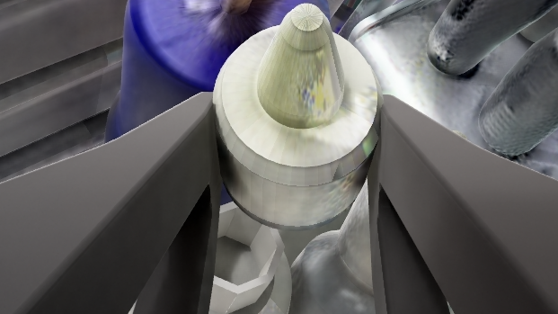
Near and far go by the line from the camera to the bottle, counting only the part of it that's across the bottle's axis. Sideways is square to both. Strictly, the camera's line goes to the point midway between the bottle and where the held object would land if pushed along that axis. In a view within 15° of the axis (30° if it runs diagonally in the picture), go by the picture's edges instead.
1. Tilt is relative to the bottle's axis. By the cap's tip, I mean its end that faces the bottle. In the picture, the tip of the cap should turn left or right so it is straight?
left
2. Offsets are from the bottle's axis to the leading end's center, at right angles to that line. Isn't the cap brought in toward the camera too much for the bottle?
No
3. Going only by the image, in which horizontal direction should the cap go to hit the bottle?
Leftward
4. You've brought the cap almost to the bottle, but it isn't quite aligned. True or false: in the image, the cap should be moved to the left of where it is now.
True
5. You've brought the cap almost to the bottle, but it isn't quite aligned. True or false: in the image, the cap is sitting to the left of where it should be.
False
